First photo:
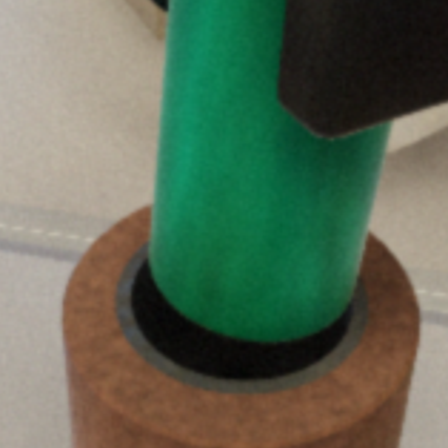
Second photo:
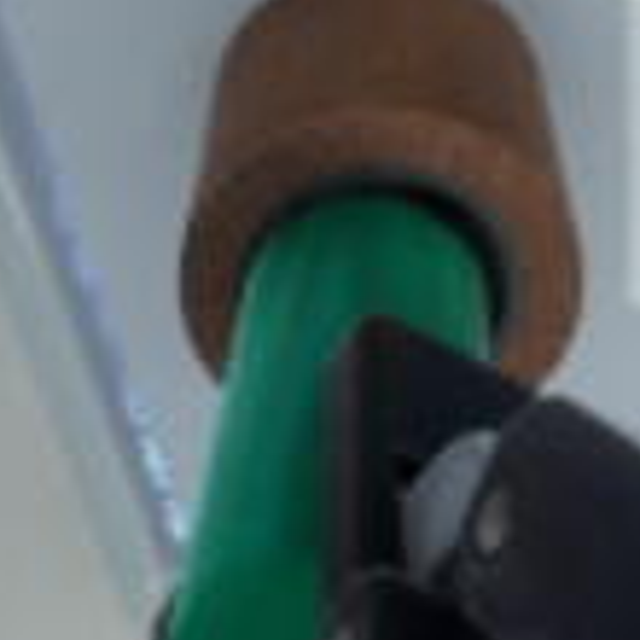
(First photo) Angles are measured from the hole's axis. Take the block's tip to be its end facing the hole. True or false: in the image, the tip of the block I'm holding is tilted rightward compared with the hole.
False

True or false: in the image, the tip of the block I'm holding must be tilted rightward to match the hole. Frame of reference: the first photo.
True

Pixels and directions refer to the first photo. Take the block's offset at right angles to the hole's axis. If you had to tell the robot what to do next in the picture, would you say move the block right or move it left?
I'd say move it left.

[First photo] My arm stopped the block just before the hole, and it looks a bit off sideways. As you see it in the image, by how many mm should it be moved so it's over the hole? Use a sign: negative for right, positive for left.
+1.0 mm

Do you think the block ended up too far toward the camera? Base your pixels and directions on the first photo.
No

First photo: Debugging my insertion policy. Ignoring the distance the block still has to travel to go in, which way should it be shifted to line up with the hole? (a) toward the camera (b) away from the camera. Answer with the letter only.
a

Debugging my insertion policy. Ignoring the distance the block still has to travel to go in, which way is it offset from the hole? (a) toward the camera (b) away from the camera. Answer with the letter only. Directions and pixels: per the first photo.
b
